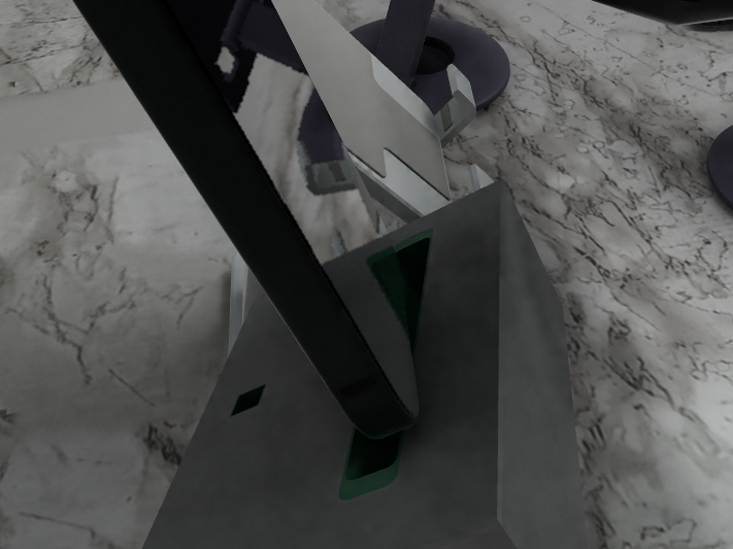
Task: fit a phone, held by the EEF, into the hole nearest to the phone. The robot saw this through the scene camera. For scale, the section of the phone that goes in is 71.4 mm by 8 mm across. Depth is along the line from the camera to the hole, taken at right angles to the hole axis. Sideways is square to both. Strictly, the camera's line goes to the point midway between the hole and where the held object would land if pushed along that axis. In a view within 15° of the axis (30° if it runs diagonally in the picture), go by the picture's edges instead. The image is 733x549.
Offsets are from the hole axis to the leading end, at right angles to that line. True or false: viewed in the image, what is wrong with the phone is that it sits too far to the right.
False
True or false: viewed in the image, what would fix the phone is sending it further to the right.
True
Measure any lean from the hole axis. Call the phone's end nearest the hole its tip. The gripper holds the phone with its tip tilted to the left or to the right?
The tip is tilted to the left.
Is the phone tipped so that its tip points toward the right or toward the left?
Its tip points toward the left.
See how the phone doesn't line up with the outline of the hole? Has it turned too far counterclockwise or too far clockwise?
counterclockwise
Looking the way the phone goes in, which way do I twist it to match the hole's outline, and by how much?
Clockwise, 10°
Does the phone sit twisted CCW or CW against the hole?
It sits twisted 10° CCW.
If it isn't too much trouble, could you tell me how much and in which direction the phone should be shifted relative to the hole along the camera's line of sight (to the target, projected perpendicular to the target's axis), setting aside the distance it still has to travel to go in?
1.7 mm away from the camera
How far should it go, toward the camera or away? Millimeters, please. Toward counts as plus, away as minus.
-1.7 mm
